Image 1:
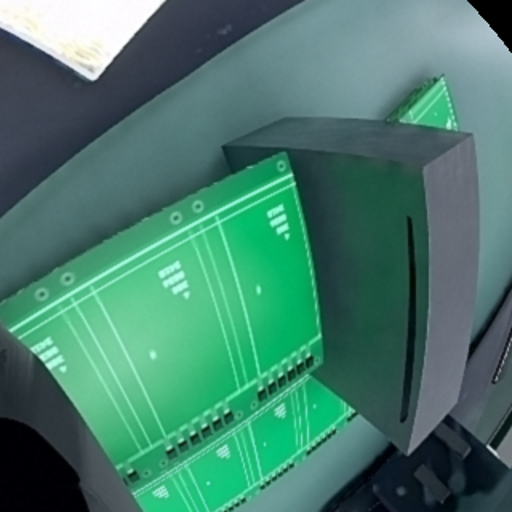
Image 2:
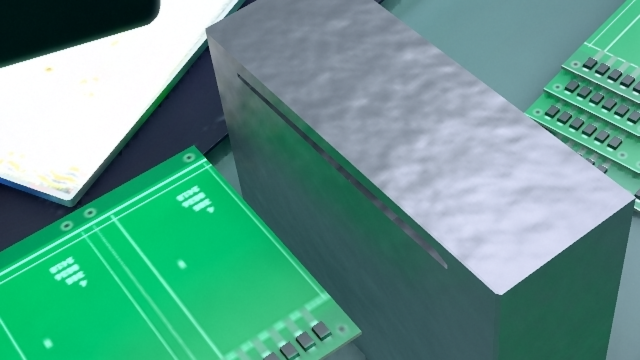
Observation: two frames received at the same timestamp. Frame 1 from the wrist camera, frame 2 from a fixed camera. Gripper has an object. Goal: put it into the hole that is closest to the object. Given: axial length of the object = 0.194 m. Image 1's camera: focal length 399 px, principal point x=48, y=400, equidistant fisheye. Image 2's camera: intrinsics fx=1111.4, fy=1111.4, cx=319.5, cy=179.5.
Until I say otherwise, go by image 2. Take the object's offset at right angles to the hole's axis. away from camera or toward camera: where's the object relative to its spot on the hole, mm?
away from camera, 37.1 mm
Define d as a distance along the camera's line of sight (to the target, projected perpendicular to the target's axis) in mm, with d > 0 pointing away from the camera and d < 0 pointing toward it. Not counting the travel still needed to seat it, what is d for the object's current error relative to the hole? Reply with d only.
37.1
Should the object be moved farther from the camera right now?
No
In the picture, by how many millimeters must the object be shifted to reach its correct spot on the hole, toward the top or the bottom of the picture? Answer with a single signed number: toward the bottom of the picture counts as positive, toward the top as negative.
-6.2 mm
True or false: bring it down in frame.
False
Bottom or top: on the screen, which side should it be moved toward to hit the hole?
top
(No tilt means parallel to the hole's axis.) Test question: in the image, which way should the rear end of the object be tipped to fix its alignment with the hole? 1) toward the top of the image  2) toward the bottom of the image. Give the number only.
2
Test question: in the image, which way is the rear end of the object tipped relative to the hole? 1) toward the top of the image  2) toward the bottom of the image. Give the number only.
1
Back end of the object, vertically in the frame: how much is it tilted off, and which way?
2°, up
